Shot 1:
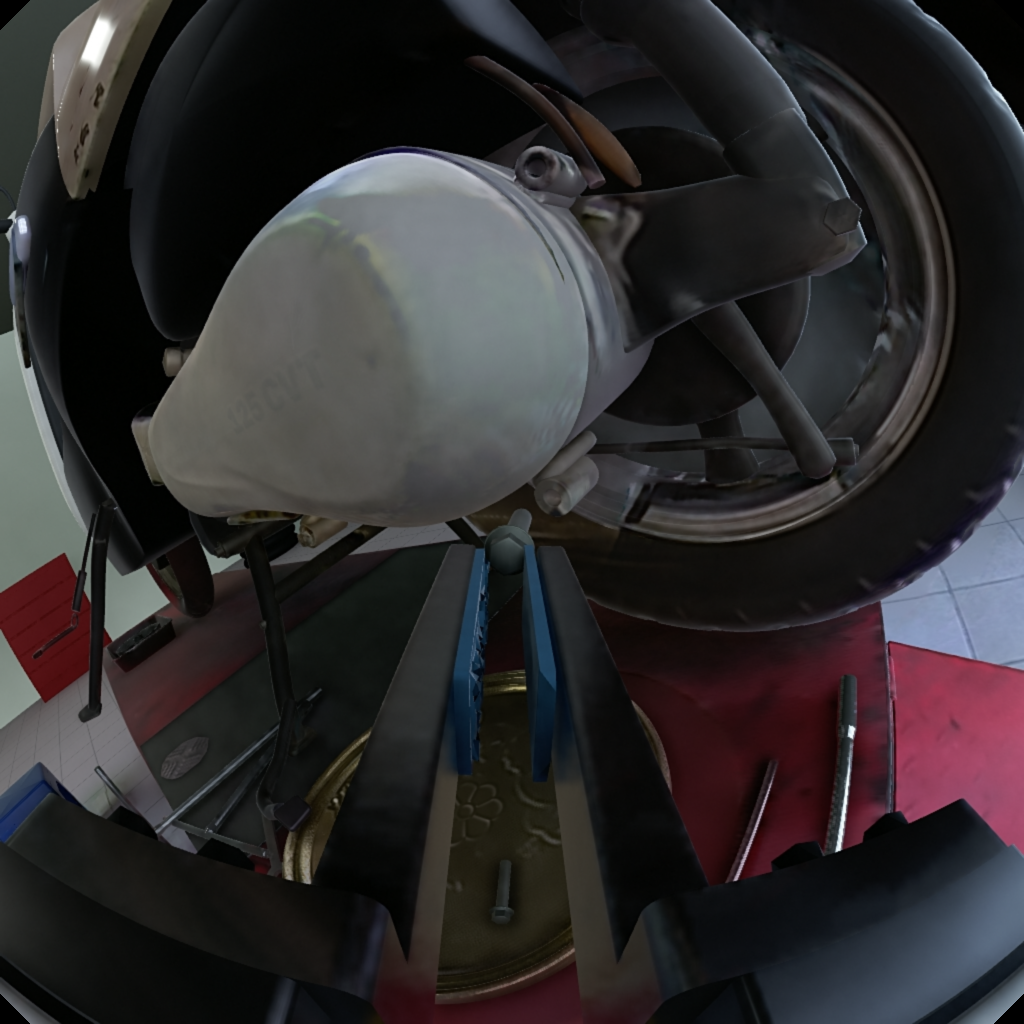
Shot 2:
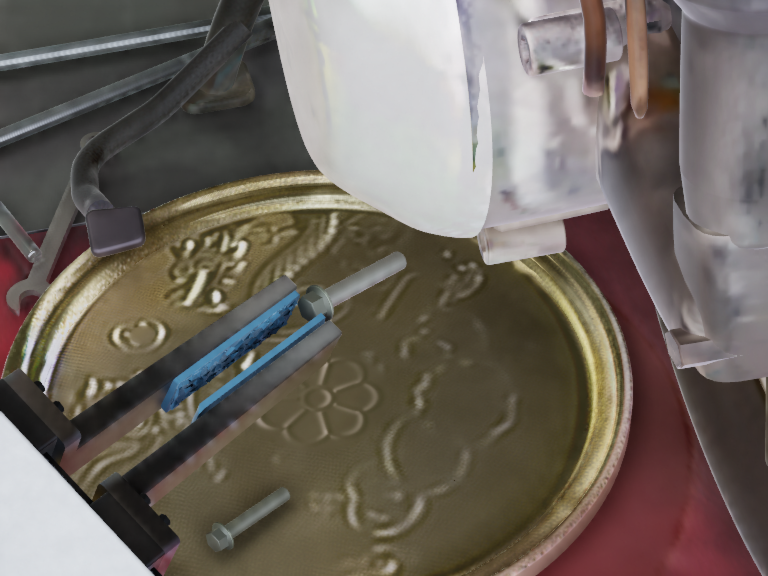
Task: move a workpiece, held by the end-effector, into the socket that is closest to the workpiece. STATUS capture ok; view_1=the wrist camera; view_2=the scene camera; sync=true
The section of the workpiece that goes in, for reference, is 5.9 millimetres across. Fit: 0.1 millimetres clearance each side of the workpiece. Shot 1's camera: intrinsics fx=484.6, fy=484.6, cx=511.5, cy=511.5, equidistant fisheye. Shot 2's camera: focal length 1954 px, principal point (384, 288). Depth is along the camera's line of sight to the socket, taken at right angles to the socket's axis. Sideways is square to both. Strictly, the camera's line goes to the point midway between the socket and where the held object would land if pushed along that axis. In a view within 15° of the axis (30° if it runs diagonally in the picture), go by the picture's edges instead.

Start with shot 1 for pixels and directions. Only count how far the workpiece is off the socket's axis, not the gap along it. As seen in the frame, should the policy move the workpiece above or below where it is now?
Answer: Below
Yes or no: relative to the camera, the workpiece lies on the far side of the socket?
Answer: No
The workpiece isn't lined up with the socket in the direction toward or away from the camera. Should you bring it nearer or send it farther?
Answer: Farther
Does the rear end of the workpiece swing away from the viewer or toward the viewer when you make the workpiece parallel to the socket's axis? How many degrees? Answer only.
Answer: 29 degrees away
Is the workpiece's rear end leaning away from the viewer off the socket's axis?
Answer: no
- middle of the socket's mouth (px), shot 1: (552, 498)
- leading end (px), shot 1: (522, 517)
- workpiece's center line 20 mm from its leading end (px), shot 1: (515, 534)
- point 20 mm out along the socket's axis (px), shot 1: (525, 524)
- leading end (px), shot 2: (401, 259)
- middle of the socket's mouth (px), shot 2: (482, 242)
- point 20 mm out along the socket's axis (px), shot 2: (422, 253)
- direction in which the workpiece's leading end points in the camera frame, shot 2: [0.73, -0.40, 0.56]
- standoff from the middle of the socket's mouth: 28.6 mm
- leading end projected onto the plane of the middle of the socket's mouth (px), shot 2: (488, 242)
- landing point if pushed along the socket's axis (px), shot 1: (562, 480)
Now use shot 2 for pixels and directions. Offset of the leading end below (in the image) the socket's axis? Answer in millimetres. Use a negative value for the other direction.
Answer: 0.5
